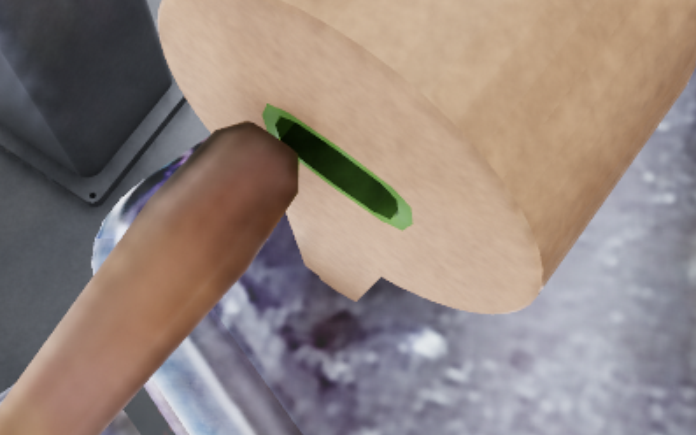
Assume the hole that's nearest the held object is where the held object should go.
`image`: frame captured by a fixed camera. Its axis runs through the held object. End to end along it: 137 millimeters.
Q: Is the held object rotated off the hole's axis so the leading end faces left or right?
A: left
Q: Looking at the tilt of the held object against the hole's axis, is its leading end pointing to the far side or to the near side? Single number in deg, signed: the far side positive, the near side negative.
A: 2
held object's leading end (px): (275, 136)
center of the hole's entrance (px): (336, 168)
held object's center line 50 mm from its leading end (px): (84, 376)
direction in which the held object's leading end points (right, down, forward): [0.58, -0.77, 0.26]
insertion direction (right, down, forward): [0.61, -0.76, 0.24]
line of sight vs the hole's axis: 70 degrees
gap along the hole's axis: 2.1 mm
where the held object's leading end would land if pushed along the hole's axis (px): (283, 127)
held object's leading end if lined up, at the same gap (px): (328, 178)
